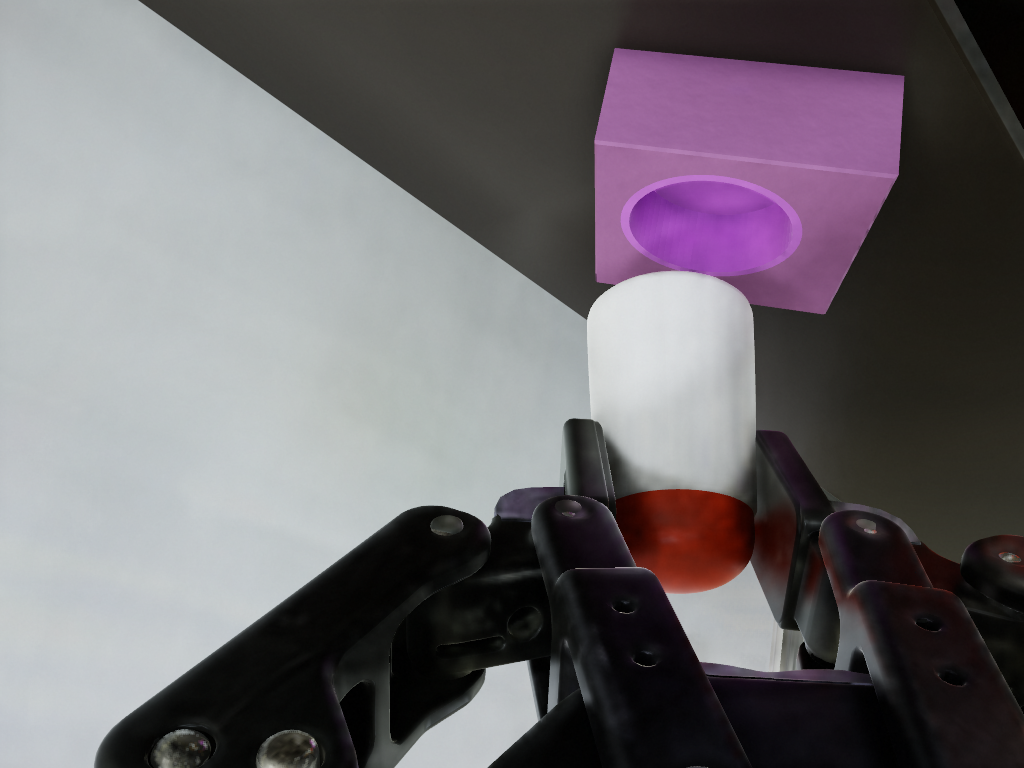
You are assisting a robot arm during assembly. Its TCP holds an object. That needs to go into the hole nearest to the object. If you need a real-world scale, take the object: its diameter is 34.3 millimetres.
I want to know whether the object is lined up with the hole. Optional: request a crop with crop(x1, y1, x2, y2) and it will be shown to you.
crop(410, 40, 980, 610)
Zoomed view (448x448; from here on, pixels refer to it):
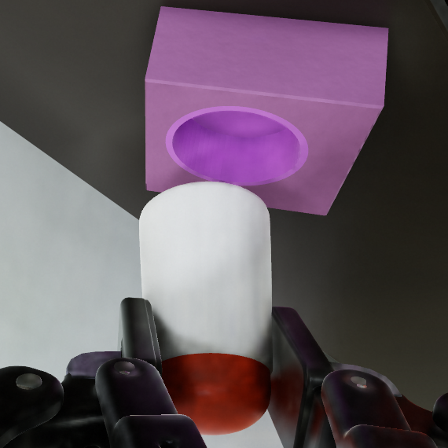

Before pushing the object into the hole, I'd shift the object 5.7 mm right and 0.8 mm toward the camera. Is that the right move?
Not yet. Tilt the object's tail end 10° left and 6° away from the camera, pivoting on its leading end. Then make that move, and push it straight in.

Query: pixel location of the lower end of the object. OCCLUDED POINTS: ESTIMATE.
[203, 215]

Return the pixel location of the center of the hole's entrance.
[234, 149]

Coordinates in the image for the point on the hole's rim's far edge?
[228, 181]

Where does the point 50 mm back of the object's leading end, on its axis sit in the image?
[209, 394]

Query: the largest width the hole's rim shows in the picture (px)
129 px

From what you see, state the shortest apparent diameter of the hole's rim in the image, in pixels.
71 px

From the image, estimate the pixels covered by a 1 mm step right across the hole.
3.7

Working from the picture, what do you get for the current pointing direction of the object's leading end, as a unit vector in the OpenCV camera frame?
[0.06, -0.87, 0.48]

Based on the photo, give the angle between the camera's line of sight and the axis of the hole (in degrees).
57°

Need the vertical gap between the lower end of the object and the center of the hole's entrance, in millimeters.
21.6 mm

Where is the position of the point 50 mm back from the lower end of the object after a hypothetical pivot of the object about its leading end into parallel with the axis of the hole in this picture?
[173, 396]

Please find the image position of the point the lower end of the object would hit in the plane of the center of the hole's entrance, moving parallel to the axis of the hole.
[214, 148]

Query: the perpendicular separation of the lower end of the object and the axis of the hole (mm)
5.7 mm
